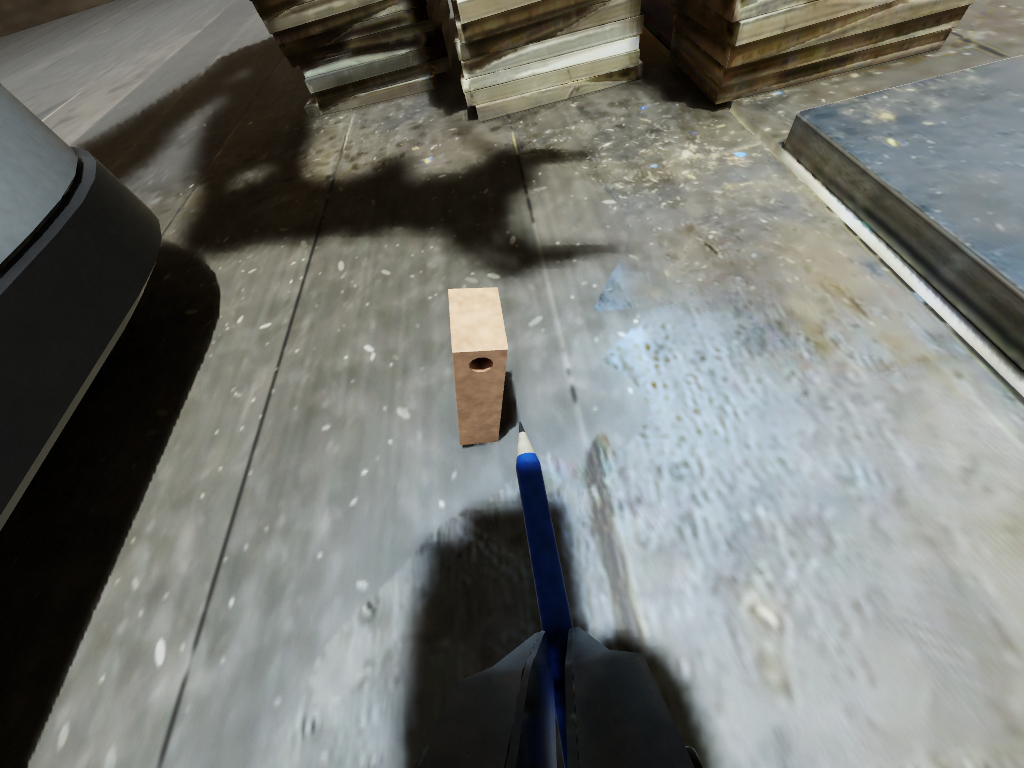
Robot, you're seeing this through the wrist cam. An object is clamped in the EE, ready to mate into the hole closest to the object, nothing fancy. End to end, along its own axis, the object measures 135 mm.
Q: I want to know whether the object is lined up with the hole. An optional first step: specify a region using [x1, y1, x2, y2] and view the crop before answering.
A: [400, 350, 600, 550]
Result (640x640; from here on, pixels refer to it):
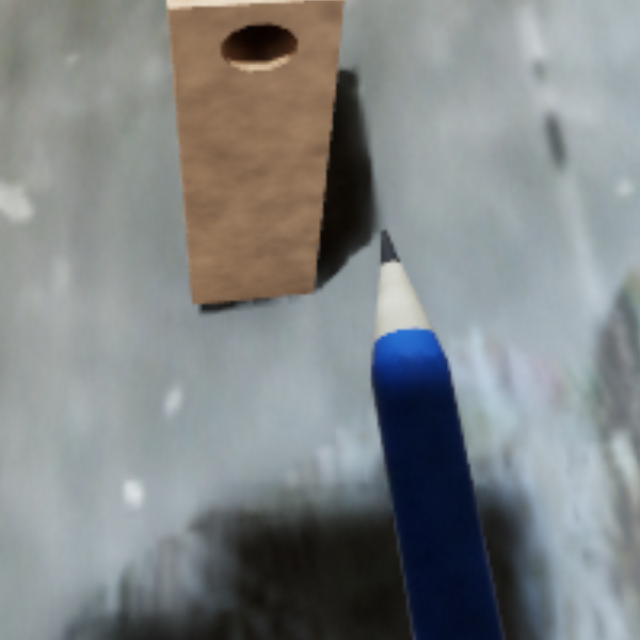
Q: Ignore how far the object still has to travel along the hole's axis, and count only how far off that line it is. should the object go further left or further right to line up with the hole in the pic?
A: further left
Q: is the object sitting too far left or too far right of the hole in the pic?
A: too far right
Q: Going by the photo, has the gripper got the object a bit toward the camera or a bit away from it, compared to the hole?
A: A bit away from the camera, 1.5 mm.
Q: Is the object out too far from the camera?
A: Yes
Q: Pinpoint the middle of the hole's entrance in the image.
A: x=259, y=47
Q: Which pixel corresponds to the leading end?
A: x=384, y=231
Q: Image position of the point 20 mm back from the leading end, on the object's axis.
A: x=419, y=422
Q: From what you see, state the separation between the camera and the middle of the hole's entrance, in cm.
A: 13.4 cm
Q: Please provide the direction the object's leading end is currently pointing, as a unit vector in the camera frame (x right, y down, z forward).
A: [-0.15, -0.82, 0.55]
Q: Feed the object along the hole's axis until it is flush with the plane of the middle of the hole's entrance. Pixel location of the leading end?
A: x=352, y=43
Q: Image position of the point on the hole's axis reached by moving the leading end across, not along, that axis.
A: x=281, y=239
